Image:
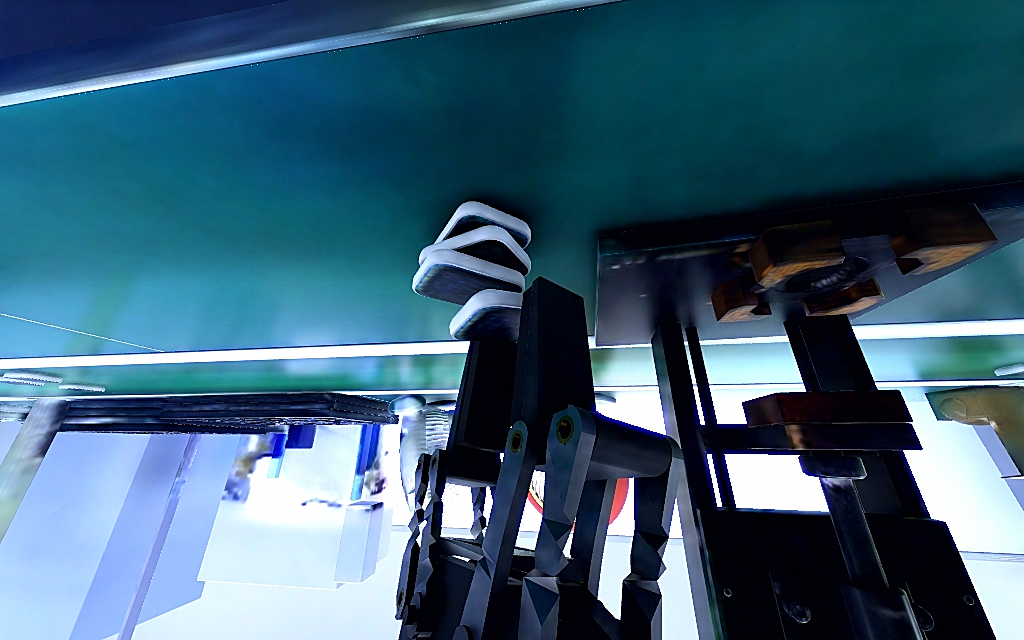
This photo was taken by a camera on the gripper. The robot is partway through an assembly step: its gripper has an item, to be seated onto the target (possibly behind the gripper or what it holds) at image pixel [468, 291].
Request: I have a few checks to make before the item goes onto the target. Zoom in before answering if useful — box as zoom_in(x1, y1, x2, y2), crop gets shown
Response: zoom_in(380, 160, 680, 460)
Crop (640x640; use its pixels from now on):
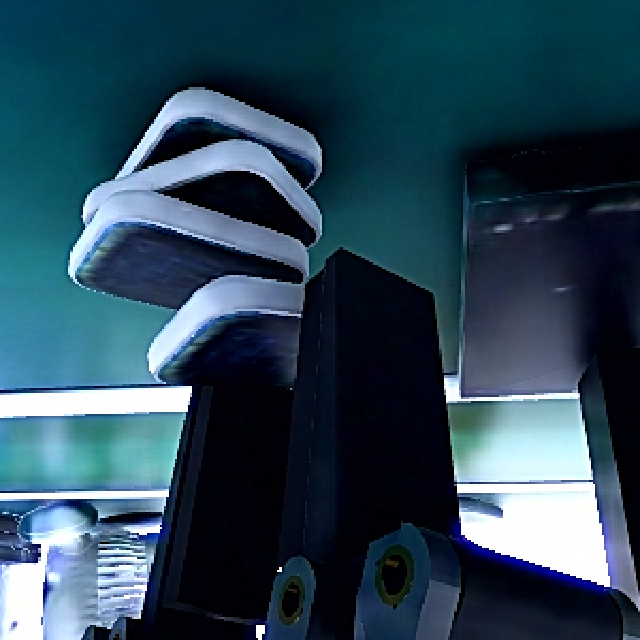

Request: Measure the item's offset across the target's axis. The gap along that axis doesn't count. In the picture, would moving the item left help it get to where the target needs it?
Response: Yes

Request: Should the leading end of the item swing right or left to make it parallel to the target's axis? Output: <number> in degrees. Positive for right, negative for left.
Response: 10

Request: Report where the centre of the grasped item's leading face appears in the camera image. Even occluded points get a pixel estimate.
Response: [269, 313]

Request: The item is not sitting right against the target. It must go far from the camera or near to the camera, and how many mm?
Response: Far from the camera, by 2.6 mm.

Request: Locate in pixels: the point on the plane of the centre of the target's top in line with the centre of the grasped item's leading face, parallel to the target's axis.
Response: [270, 278]

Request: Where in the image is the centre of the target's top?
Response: [188, 280]

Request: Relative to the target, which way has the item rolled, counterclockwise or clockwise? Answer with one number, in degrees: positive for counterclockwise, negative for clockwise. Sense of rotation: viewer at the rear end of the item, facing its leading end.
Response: -1

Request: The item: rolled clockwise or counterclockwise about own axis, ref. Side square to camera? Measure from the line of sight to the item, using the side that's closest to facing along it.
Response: clockwise

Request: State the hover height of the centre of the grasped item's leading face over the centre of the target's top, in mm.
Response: 8.4 mm

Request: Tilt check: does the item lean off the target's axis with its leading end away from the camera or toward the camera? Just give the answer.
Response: away

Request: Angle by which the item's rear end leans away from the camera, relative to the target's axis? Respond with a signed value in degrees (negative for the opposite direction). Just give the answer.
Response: -3
